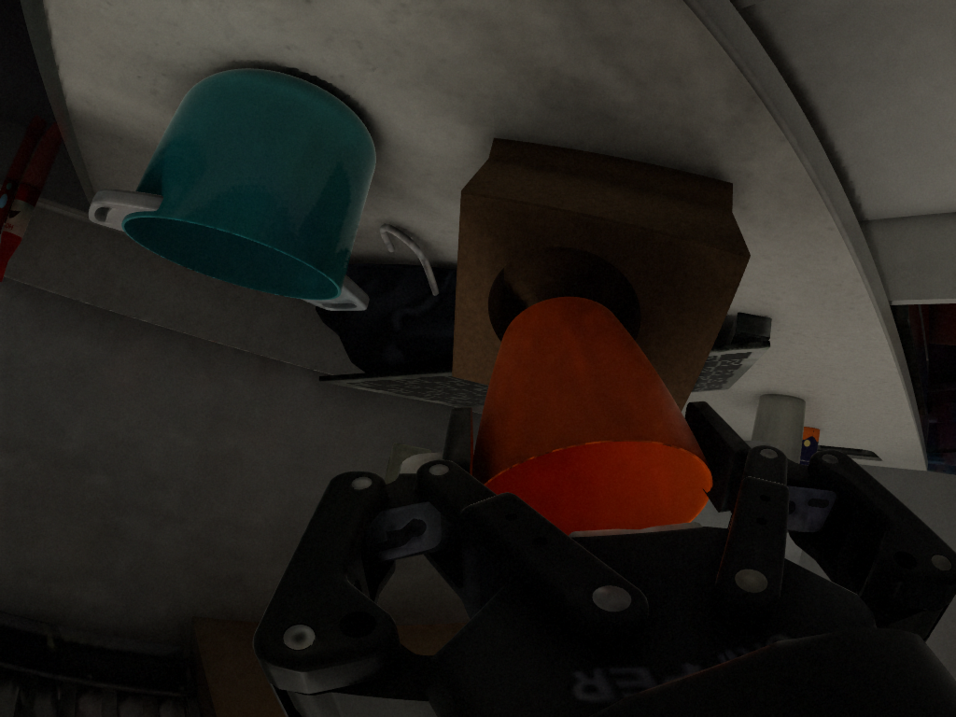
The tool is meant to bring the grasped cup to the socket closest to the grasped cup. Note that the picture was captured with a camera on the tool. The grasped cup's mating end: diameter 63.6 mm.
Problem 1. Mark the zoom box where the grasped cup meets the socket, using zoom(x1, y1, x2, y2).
zoom(370, 140, 860, 630)
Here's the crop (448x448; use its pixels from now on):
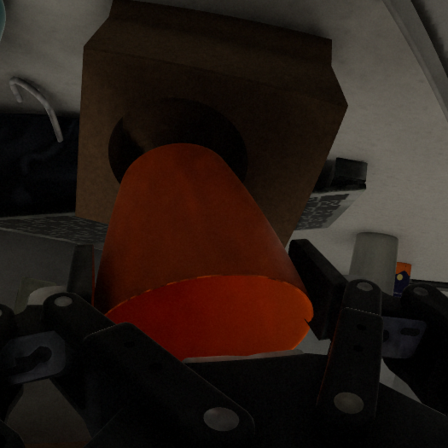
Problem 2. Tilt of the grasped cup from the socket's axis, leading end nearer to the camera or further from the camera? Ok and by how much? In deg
1° nearer
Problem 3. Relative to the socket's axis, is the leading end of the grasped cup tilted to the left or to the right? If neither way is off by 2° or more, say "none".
left
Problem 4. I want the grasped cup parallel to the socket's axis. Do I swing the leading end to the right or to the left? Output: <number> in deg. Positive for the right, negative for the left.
16
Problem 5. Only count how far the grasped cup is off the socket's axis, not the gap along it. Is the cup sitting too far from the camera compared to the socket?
Yes
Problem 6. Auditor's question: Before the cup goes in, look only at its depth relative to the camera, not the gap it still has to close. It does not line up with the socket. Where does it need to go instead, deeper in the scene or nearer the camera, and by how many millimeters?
Nearer the camera, 9 mm
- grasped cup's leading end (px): x=176, y=187
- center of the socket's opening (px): x=176, y=161
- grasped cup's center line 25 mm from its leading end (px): x=183, y=227
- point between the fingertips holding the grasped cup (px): x=189, y=255
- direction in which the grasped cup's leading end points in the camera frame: [0.00, -0.68, 0.73]
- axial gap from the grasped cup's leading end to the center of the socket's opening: 0.007 m
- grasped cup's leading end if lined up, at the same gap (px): x=174, y=170
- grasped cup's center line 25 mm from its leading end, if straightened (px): x=167, y=224
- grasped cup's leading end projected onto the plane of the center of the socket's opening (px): x=178, y=177
